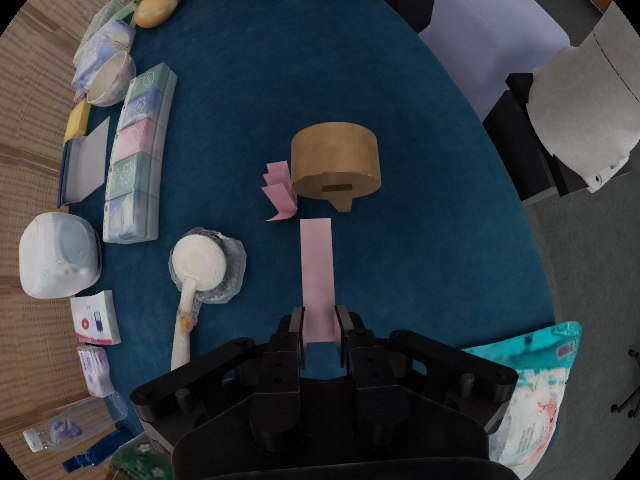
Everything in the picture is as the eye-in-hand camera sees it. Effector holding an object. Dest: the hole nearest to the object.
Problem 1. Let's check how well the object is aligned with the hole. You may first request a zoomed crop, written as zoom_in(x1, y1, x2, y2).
zoom_in(210, 110, 450, 350)
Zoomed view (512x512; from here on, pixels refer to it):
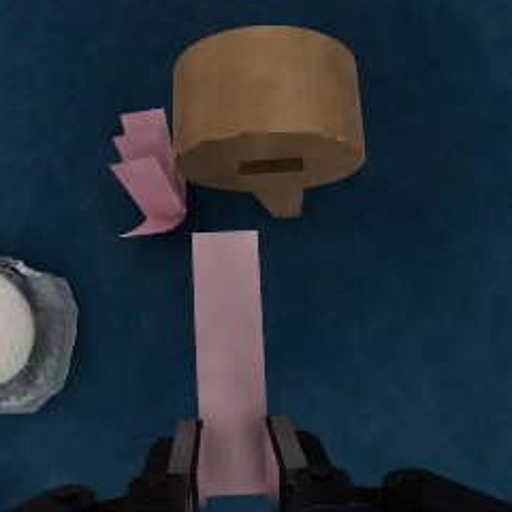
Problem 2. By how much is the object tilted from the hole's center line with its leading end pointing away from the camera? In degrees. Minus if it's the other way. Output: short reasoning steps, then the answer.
If it were straight, the object would be seen about 79° from end-on
It's seen about 75° from end-on
Its rear end leans 79 - 75 = 4° towards the camera, so its leading end points away from the camera
Answer: 4
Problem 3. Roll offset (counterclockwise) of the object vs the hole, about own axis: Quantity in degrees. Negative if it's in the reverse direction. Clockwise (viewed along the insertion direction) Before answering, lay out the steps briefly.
Across its leading end, its midline runs from (193, 238) to (256, 235)
Matched to the hole, that would run from (194, 239) to (256, 233)
So it's rolled about 10° clockwise
Answer: -10
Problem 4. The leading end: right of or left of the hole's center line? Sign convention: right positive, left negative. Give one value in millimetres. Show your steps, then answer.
Leading end at (224, 236), hole at (269, 166)
Gap along the axis ≈ 25.7 mm
Pushed straight in, it lands at (222, 155)
Its miss has a component of 46.3 px left
Scale that way ≈ 3.13 px/mm
Offset = 46.3 / 3.13 = 14.8 mm
Answer: -14.8
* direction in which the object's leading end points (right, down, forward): [-0.05, -0.98, 0.19]
